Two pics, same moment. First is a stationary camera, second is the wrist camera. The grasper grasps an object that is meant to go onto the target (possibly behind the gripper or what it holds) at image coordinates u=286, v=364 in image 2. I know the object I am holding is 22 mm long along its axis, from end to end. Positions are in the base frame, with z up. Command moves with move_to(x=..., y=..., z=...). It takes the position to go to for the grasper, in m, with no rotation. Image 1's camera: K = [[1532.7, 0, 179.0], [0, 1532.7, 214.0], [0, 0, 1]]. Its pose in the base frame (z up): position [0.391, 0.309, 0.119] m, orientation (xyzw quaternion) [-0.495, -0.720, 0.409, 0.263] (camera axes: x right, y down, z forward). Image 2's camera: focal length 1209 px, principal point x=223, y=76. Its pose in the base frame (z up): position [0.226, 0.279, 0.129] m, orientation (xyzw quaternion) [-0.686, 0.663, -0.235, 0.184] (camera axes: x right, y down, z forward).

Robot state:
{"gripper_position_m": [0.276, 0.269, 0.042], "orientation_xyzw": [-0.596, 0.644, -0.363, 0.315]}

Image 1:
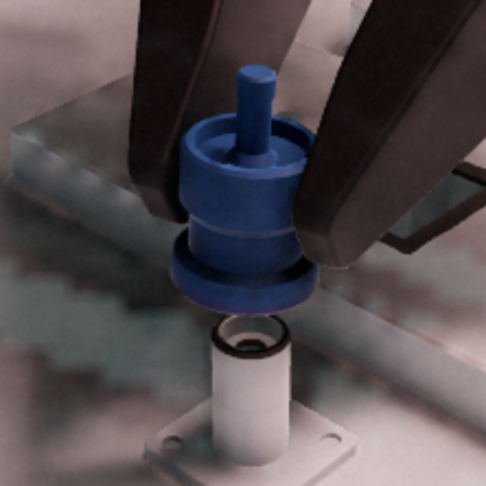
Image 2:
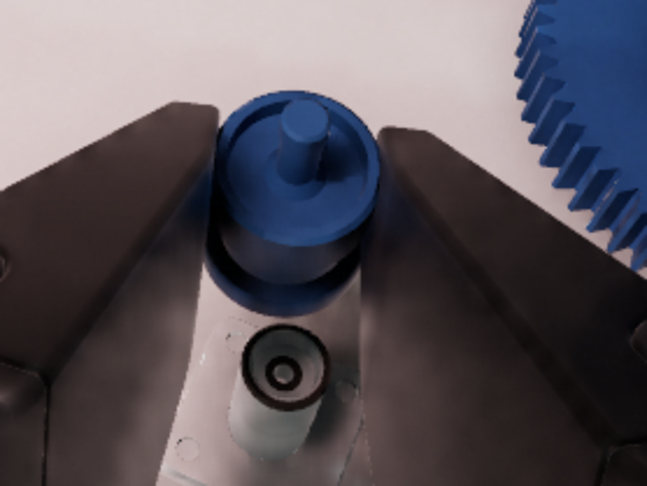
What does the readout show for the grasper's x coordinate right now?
0.276 m
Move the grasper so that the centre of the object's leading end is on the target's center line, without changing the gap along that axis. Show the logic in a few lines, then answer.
Now at [0.276, 0.269, 0.042]
Move by [-0.007, -0.002, 0.000]
x: 0.276 - 0.007 = 0.269
y: 0.269 - 0.002 = 0.267
z: 0.042 + 0.000 = 0.042
Final answer: move_to(x=0.269, y=0.267, z=0.042)
